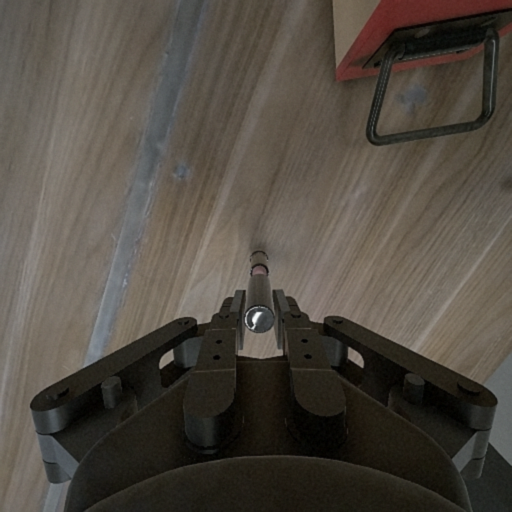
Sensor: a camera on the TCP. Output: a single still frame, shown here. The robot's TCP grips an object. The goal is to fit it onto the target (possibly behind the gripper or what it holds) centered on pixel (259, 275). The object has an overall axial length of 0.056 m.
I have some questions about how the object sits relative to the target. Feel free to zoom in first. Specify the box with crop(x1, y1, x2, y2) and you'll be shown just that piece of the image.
crop(220, 240, 320, 340)
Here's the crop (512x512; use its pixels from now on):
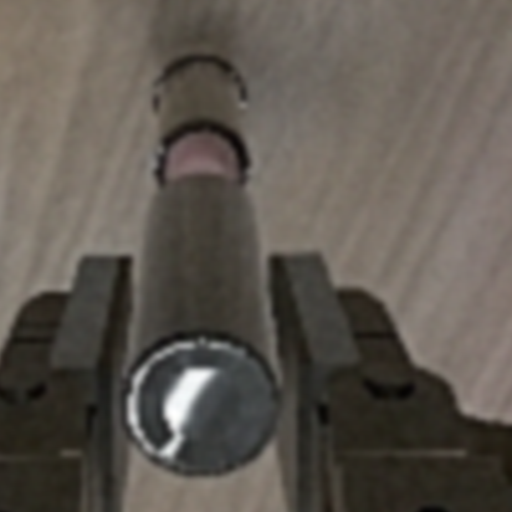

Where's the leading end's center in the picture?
(202, 227)

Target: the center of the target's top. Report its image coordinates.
(202, 180)

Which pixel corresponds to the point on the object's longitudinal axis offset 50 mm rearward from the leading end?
(202, 380)

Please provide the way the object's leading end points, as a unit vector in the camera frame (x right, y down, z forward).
[0.02, -0.24, 0.97]

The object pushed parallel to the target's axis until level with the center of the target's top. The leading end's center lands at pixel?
(202, 222)

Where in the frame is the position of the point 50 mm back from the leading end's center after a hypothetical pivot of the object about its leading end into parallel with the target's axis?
(206, 385)

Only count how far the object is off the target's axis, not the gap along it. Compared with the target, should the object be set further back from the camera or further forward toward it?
Further forward

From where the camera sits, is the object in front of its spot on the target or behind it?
behind

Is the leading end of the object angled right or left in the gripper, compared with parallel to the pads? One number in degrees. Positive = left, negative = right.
-1

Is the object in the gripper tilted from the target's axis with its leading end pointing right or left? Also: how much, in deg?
Right, 1 degree
